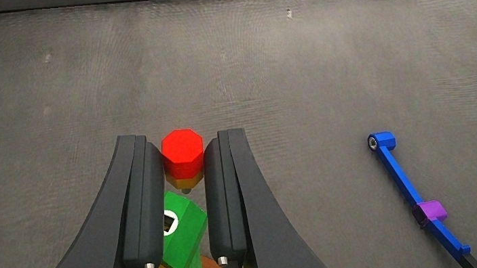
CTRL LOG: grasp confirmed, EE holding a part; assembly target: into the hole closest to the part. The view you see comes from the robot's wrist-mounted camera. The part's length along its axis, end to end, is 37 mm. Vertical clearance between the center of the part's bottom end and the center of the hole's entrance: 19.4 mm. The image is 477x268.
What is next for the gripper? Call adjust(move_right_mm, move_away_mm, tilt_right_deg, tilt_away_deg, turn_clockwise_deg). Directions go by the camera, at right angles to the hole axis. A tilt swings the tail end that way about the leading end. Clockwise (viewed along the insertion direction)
adjust(-12.6, -3.6, -1, 1, 0)

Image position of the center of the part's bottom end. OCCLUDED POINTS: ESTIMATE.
(186, 191)

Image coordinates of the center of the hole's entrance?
(165, 222)

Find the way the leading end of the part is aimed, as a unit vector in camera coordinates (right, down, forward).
[-0.02, 0.70, 0.71]

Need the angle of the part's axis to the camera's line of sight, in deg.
28

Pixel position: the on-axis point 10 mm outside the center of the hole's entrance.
(162, 213)

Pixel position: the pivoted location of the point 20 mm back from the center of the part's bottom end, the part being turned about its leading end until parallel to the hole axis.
(183, 167)

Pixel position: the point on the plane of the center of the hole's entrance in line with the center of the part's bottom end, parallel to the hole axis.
(188, 210)
